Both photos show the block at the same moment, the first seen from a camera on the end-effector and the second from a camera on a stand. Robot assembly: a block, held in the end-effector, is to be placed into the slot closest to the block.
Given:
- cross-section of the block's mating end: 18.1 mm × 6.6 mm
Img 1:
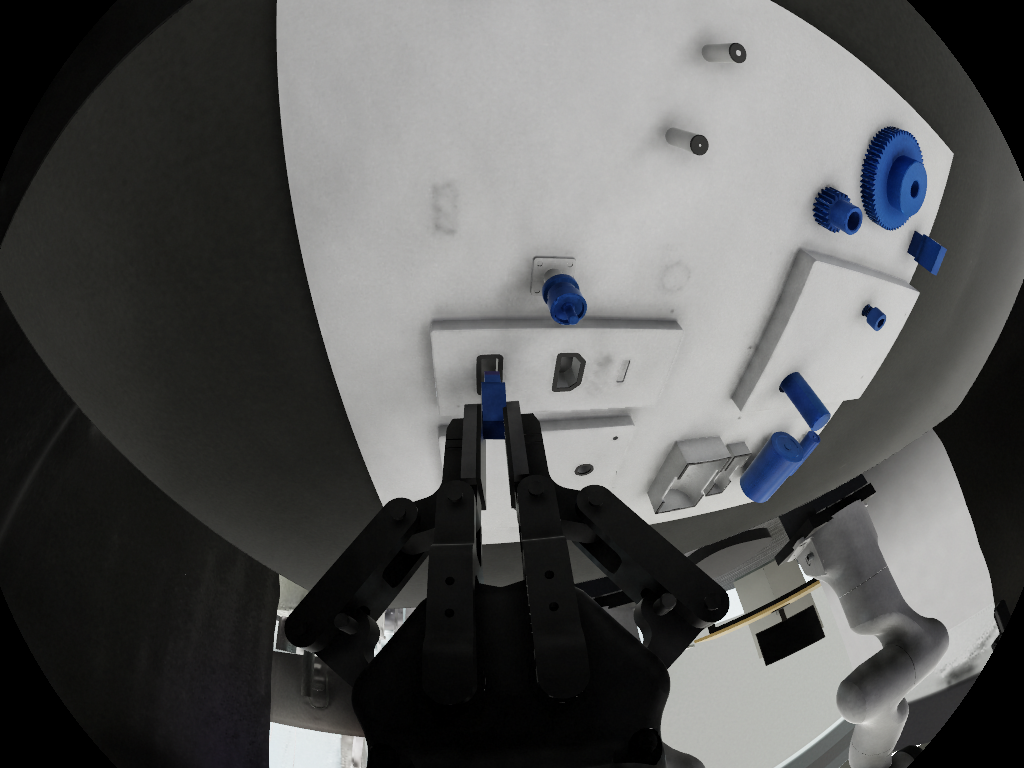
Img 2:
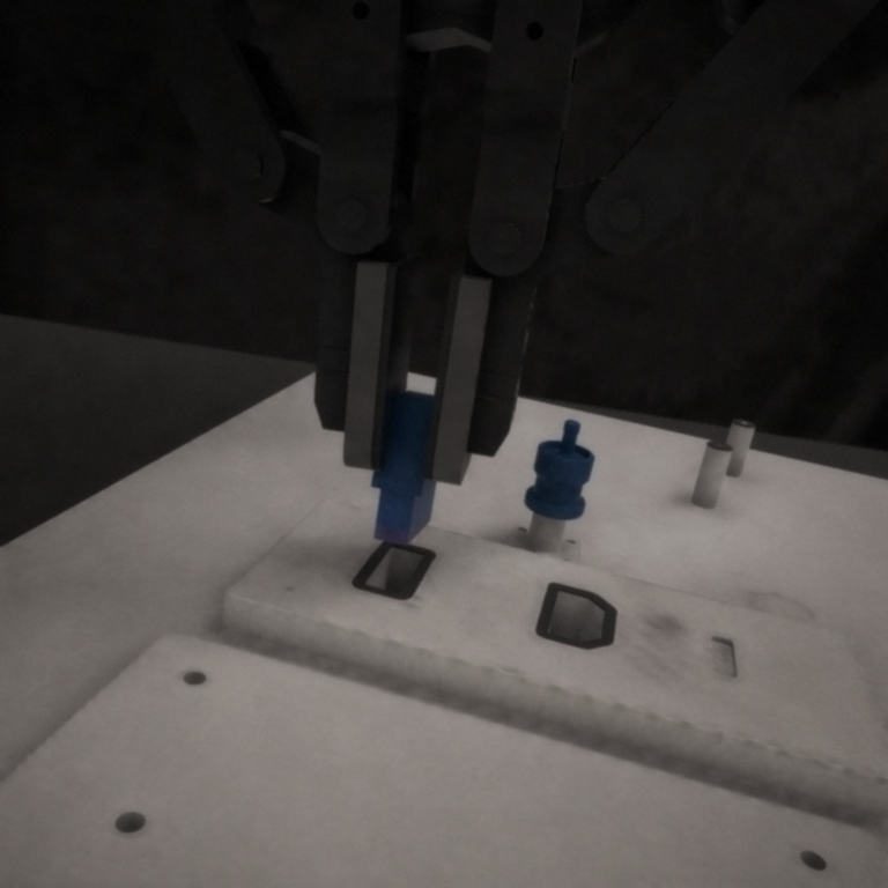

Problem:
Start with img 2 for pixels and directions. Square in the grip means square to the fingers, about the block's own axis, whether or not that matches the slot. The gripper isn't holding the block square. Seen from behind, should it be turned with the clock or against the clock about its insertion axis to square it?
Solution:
It should be turned against the clock.

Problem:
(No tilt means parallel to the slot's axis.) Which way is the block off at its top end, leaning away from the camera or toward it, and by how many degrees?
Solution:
Away from the camera, 6°
